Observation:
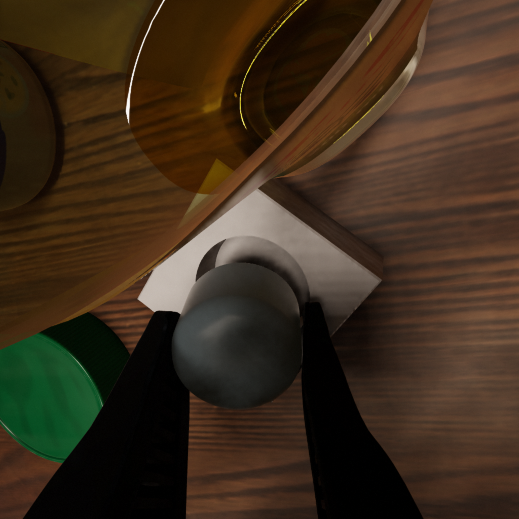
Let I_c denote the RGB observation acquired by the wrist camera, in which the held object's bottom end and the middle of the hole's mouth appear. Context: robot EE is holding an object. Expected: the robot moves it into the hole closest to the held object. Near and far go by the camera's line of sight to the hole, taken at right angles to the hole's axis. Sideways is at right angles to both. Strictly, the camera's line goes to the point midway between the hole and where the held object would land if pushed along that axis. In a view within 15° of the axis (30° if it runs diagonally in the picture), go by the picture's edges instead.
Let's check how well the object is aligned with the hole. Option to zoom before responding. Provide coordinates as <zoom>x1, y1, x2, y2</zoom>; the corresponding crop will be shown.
<zoom>140, 190, 360, 410</zoom>
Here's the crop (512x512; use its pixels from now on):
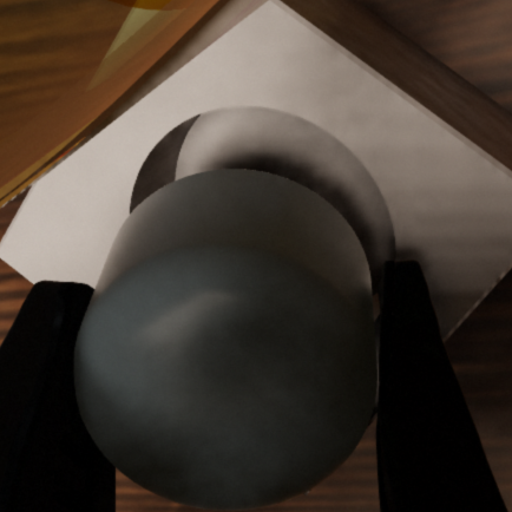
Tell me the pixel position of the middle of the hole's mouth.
[256, 242]
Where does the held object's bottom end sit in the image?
[238, 290]
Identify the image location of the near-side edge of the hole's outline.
[339, 140]
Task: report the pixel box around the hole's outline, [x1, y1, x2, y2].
[129, 106, 395, 367]
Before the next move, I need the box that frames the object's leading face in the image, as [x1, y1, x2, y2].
[105, 168, 370, 399]
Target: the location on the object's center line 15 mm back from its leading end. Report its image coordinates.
[227, 357]
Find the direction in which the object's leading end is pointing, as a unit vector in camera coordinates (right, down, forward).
[0.04, -0.38, 0.93]
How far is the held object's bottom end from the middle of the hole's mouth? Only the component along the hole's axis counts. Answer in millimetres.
6 mm
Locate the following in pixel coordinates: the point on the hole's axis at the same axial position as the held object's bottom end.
[242, 259]
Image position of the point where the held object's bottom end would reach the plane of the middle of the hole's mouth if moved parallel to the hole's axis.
[252, 271]
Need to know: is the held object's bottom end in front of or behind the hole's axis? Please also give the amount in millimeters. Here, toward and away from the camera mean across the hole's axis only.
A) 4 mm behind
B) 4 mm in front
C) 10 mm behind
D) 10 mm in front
A
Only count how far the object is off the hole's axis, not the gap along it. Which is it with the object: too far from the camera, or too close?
Too far from the camera, 4 mm.
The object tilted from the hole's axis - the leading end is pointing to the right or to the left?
Left
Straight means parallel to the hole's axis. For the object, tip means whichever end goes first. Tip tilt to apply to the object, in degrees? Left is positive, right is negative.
-15°
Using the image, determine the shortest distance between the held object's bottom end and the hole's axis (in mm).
4
